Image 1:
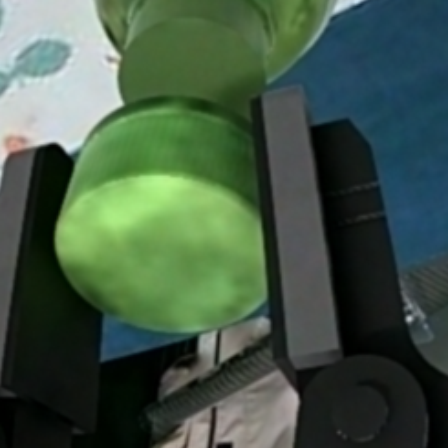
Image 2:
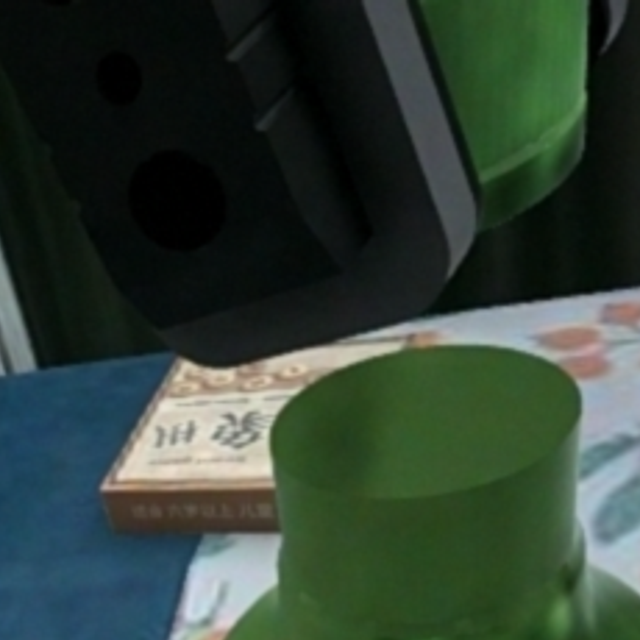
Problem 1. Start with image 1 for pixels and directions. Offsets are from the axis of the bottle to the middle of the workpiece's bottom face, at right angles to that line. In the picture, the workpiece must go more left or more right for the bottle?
More left

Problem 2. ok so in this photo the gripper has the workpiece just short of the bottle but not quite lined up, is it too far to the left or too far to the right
too far to the right

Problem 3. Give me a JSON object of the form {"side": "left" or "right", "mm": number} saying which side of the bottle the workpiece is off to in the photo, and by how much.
{"side": "right", "mm": 1}

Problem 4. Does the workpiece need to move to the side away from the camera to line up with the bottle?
No

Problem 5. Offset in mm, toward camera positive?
-4 mm
